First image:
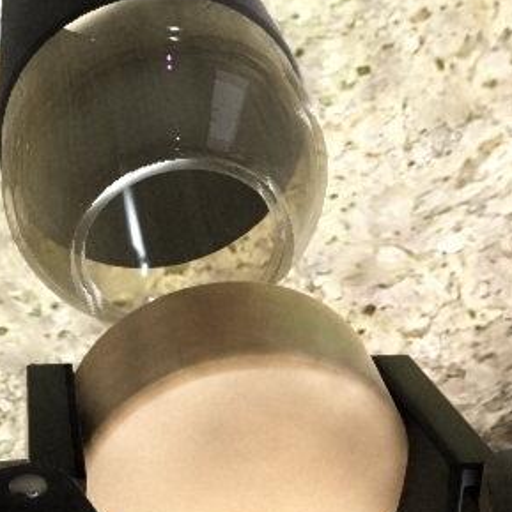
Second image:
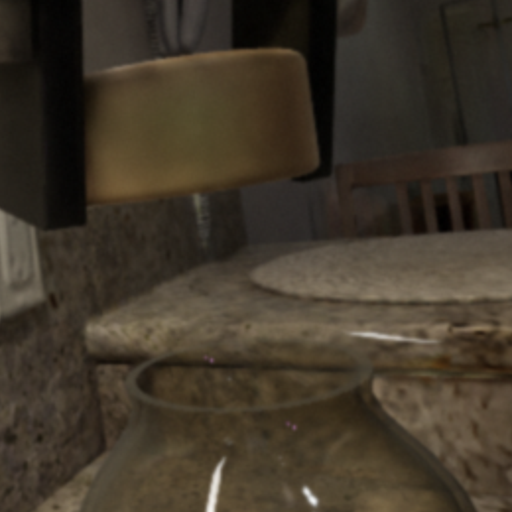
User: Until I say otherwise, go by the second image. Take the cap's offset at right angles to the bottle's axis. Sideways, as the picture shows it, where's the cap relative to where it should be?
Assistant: Too far left
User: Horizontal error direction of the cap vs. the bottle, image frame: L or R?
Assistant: L
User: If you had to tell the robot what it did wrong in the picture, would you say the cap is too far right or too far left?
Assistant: I'd say it's too far left.
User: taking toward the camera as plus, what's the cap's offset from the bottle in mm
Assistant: -5.3 mm
